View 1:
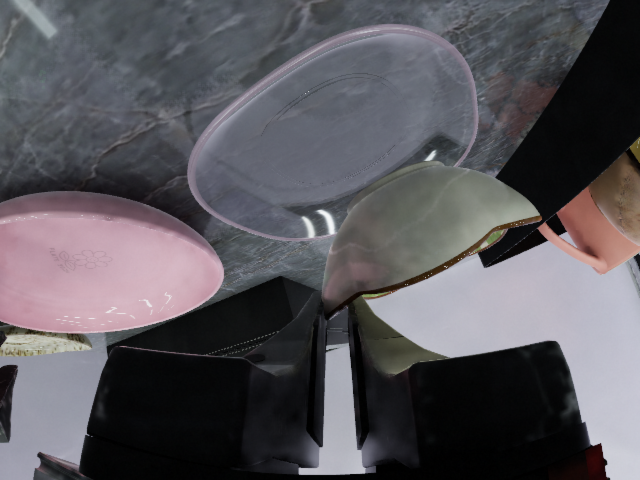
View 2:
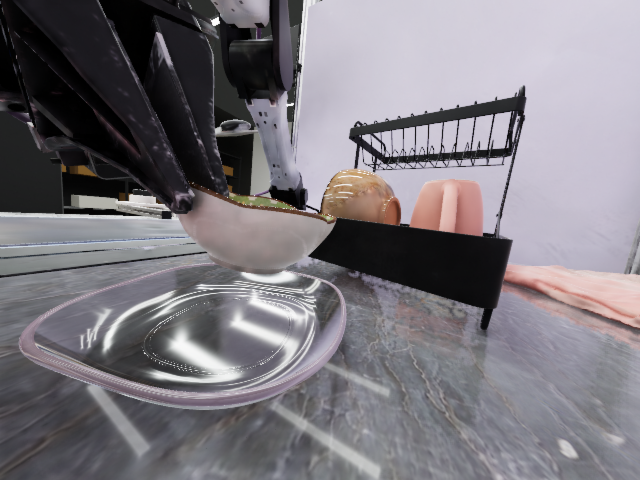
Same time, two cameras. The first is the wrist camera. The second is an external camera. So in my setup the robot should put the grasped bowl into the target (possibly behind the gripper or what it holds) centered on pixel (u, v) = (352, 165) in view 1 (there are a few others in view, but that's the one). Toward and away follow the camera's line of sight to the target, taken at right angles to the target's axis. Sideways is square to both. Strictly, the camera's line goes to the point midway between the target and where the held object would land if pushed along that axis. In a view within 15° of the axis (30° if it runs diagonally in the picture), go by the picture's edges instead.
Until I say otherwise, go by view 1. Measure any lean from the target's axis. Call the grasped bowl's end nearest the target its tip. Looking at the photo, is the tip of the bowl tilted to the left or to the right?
To the left.

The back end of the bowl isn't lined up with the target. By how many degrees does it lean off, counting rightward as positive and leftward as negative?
+2°

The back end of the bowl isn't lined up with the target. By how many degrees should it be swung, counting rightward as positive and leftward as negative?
-2°

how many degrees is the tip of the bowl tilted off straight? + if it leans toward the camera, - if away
+9°

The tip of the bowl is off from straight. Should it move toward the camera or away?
away

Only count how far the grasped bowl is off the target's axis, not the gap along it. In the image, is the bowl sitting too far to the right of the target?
Yes

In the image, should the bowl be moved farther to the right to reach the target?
No
